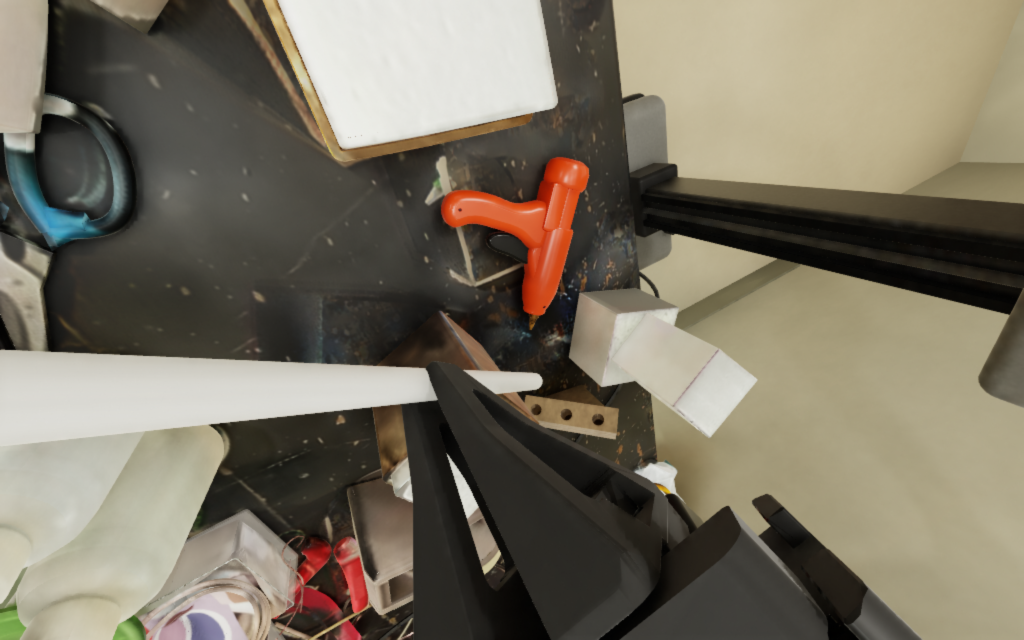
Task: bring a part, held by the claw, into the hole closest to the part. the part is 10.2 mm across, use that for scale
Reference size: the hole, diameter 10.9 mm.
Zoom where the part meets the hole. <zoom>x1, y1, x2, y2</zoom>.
<zoom>480, 340, 580, 440</zoom>
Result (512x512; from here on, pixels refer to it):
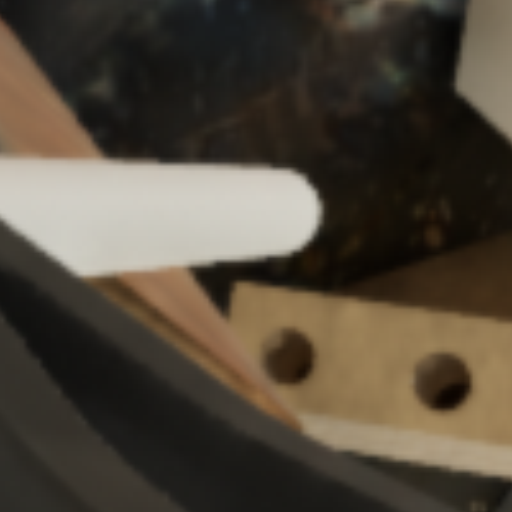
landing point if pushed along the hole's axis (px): (411, 382)
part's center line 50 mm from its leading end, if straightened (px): (190, 93)
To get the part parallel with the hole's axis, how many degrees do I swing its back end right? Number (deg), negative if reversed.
7
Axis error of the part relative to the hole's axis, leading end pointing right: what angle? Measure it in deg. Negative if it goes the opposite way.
7
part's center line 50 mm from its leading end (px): (133, 215)
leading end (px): (280, 211)
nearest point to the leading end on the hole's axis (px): (326, 208)
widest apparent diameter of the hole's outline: 61 px
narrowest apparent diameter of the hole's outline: 58 px
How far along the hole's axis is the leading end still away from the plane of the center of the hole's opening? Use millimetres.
Can't tell exactly when looking along the axis: about 121 to 159 mm. A look from the side would help.
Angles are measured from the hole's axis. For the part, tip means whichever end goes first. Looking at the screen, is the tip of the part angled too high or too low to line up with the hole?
Too high
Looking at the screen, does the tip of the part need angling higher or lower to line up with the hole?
Lower
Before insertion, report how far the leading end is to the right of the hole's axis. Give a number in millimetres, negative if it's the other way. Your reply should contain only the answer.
-5.6
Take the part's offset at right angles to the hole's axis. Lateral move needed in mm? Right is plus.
5.6 mm
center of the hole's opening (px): (441, 381)
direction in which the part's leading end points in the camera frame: [0.34, 0.15, 0.93]
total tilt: 15°
